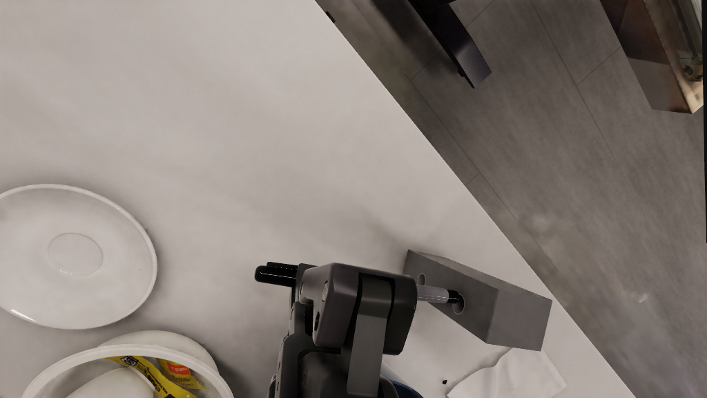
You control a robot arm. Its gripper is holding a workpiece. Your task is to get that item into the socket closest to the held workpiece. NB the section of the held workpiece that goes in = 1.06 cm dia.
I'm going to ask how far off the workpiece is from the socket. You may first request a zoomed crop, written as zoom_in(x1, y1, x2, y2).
zoom_in(390, 260, 490, 360)
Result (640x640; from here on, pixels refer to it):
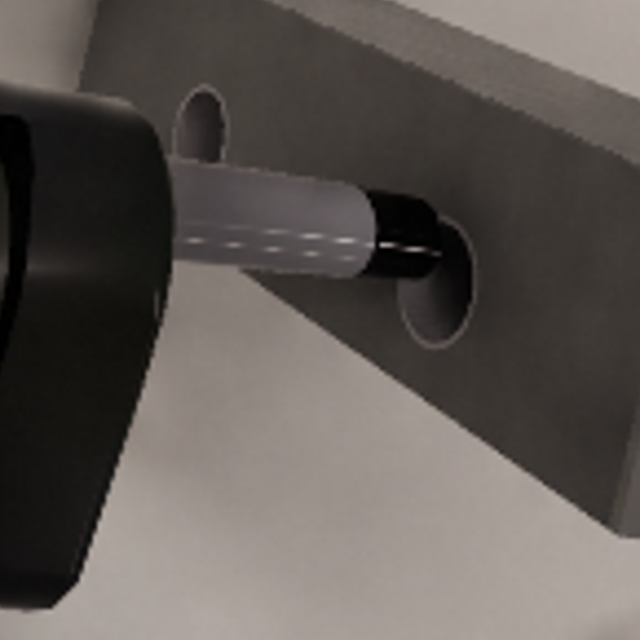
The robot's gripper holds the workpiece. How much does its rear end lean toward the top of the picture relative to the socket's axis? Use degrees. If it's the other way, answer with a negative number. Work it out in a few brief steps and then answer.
Leading end at (419, 239)
20 mm back along its center line: (265, 220)
If it were straight, that would be at (260, 209)
The difference has a component of 9.6 px toward the bottom of the picture
At about 9.64 px/mm, that's 9.6 / 9.64 = 1.0 mm
Its rear end leans asin(1.0 / 20) = 3° that way, so its leading end points toward the top of the picture
=> -3
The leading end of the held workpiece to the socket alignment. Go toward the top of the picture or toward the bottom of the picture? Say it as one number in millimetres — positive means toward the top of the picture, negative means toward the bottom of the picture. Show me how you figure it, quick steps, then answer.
Leading end at (419, 239), socket at (436, 281)
Gap along the axis ≈ 1.4 mm
Pushed straight in, it lands at (429, 241)
Its miss has a component of 38.9 px toward the top of the picture
Scale that way ≈ 9.46 px/mm
Offset = 38.9 / 9.46 = 4.1 mm
=> -4.1
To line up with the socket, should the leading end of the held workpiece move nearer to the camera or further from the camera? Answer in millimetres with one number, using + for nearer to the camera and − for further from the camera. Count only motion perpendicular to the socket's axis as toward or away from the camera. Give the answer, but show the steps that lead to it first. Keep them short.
Leading end at (419, 239), socket at (436, 281)
Gap along the axis ≈ 1.4 mm
Pushed straight in, it lands at (429, 241)
Its miss has a component of 10.7 px further from the camera
Scale that way ≈ 5.66 px/mm
Offset = 10.7 / 5.66 = 1.9 mm
=> 1.9
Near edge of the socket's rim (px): (473, 288)
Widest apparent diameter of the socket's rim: 121 px
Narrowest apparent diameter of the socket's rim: 72 px
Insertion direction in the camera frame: [0.93, 0.24, 0.28]
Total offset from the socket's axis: 4.5 mm
